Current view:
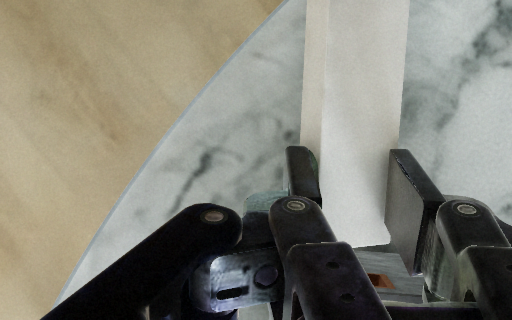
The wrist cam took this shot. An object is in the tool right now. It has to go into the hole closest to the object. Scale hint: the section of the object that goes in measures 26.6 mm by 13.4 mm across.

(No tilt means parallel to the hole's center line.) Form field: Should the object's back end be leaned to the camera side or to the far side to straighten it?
The back end should be leaned 6° to the far side.
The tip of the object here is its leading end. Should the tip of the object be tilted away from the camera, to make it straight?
No
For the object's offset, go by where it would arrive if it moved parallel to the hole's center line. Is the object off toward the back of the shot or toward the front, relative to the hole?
Toward the front
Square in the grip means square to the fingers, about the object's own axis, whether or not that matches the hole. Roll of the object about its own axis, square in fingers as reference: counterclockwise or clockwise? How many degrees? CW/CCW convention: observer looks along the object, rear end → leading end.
counterclockwise, 21°
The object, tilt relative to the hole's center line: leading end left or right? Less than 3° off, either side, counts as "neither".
neither
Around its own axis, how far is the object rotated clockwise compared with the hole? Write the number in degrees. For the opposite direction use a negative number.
-25
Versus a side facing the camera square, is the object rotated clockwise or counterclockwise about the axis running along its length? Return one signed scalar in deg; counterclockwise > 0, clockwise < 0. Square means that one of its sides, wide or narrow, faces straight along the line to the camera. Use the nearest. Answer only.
32
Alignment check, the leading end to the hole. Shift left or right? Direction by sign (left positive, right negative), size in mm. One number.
-0.5
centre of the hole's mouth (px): (341, 277)
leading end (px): (342, 241)
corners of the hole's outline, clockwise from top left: (298, 268), (379, 274), (387, 287), (299, 280)
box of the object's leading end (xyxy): [294, 231, 390, 252]
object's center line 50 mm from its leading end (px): (352, 78)
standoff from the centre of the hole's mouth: 13.1 mm
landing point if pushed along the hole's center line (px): (338, 283)
